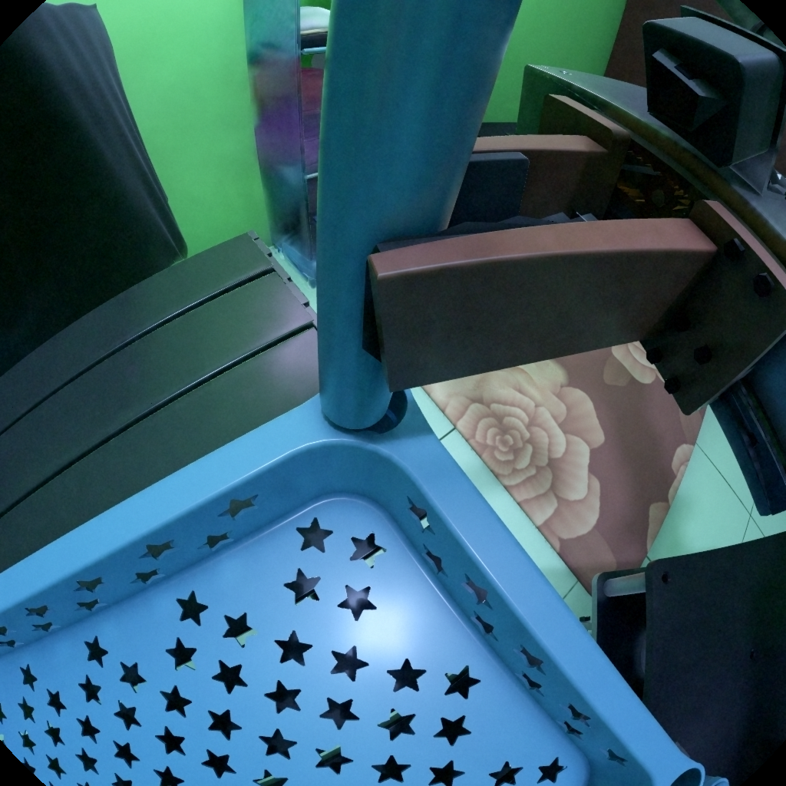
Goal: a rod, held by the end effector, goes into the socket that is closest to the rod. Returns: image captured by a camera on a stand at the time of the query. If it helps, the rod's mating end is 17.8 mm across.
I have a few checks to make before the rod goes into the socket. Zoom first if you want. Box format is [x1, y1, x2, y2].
[200, 170, 520, 490]
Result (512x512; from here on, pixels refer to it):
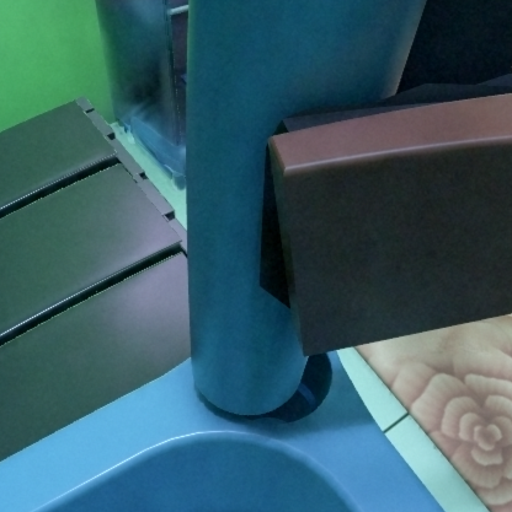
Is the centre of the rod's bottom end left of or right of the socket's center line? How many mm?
4.4 mm left
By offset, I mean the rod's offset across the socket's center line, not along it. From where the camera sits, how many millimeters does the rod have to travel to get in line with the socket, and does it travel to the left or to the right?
4.4 mm, to the right
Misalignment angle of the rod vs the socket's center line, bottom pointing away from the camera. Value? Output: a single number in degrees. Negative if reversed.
-1
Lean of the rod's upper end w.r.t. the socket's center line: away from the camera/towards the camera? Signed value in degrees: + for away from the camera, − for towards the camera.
+1
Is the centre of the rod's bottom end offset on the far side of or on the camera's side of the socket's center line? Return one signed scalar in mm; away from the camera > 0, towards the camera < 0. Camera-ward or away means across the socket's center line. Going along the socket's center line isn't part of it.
-1.6
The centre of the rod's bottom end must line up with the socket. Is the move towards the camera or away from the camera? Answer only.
Away
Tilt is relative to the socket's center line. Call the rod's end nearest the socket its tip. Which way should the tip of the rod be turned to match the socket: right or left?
Right
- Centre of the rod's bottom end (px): (246, 369)
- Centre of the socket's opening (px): (273, 370)
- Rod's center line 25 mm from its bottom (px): (261, 265)
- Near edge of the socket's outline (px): (272, 423)
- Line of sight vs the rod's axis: 32°
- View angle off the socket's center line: 30°
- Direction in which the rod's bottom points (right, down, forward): [-0.16, 0.54, 0.83]
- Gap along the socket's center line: 2.7 mm
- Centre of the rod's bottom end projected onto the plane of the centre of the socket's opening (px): (246, 377)
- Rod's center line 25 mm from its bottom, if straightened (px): (246, 267)
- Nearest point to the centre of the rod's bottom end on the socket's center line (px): (274, 361)
